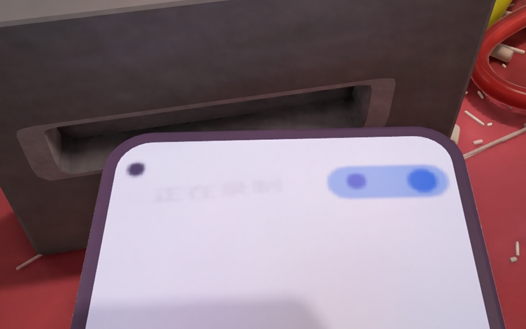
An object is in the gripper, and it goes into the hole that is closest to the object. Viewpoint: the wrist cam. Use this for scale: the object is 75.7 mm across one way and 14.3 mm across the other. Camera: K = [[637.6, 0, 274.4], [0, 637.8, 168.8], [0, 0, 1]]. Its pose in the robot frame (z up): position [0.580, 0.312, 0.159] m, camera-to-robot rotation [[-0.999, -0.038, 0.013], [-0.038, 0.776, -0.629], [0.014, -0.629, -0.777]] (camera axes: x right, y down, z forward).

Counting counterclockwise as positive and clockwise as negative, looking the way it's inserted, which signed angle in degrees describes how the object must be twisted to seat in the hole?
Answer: -2.2°
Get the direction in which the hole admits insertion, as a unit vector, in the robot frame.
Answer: [0.23, -0.97, 0.00]
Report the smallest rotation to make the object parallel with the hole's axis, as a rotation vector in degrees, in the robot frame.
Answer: [1, 0, 11]
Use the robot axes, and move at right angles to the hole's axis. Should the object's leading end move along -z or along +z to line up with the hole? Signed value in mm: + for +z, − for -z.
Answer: -7.9
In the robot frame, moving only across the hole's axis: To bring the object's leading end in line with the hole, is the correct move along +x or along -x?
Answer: +x
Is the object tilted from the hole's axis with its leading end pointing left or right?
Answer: Right
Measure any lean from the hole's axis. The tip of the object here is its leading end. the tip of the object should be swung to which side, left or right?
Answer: left
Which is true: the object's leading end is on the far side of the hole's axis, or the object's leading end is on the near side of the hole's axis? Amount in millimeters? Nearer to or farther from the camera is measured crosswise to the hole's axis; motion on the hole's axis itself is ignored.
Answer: Near side, 6.1 mm
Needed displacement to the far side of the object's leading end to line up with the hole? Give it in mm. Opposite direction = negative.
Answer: 6.1
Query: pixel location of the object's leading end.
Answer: (283, 146)
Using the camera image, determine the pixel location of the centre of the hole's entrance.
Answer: (215, 129)
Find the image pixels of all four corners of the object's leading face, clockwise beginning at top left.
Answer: (130, 130), (436, 123), (426, 161), (142, 168)
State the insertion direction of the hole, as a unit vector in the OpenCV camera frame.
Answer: [-0.20, -0.76, 0.61]
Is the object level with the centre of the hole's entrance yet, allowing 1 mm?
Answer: No
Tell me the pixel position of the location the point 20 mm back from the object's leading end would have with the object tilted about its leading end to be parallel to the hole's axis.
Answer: (303, 219)
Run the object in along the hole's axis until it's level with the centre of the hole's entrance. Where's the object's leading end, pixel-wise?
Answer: (270, 99)
